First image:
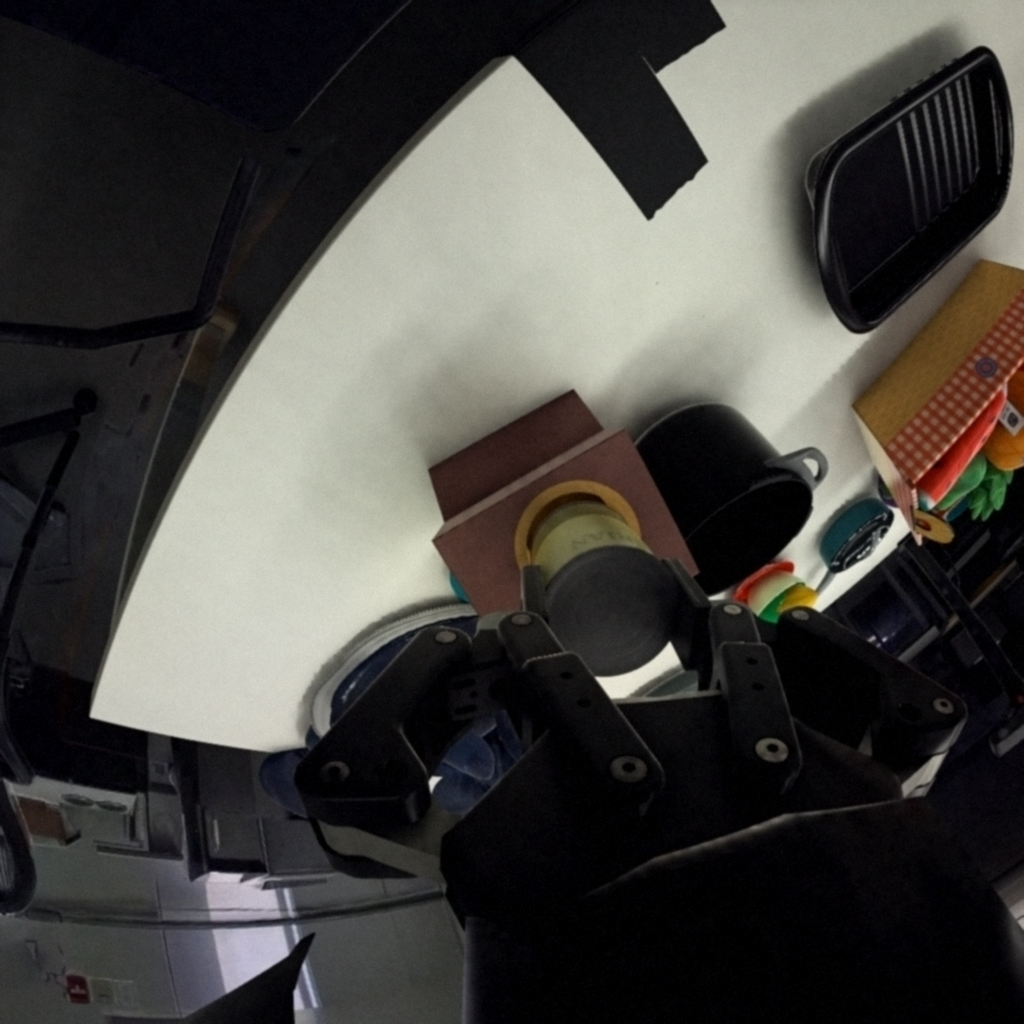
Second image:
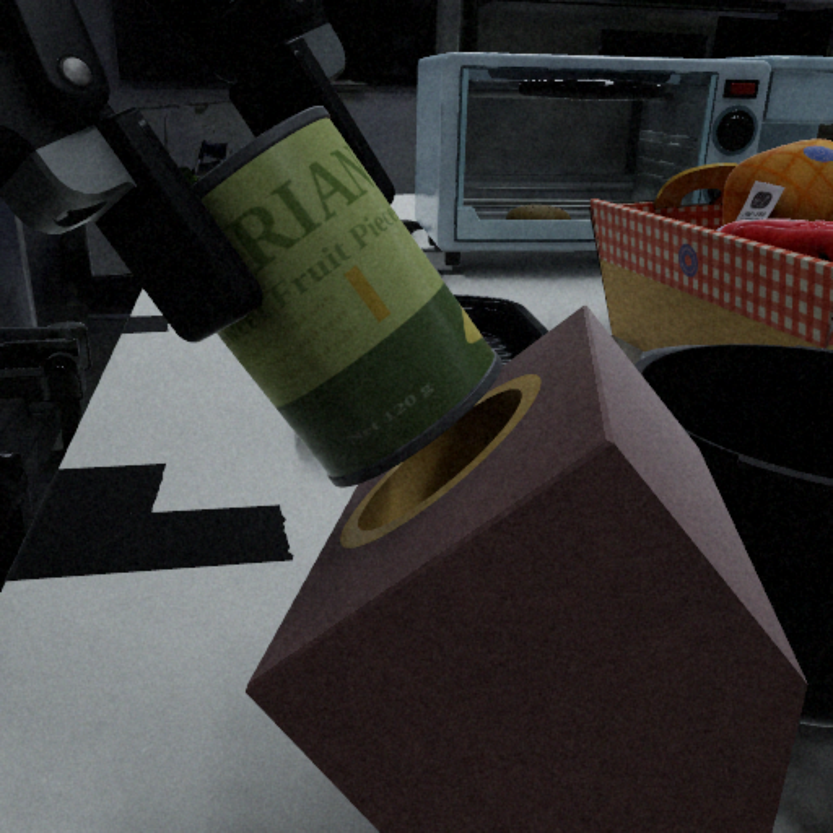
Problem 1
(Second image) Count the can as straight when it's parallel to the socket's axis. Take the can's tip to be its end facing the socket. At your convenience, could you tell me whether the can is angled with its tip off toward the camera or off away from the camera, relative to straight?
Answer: Away

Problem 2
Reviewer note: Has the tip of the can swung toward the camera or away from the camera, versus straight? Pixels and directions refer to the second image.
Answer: The tip has swung 4° away from the camera.

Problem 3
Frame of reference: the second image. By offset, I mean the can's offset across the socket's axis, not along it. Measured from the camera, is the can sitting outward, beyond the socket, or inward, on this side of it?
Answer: Inward

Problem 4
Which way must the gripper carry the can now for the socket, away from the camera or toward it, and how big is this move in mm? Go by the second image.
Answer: Away from the camera, 1 mm.

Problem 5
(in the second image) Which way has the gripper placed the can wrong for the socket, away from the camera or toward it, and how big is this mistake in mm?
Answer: Toward the camera, 1 mm.

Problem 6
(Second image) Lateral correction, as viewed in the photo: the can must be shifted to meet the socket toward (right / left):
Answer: Left

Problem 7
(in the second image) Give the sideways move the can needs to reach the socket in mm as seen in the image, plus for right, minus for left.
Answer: -2 mm

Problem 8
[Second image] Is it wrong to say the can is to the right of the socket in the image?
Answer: No

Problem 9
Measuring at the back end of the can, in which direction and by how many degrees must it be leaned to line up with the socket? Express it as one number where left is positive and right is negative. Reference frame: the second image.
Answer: +3°

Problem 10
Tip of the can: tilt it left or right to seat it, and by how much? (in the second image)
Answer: Right by 3°
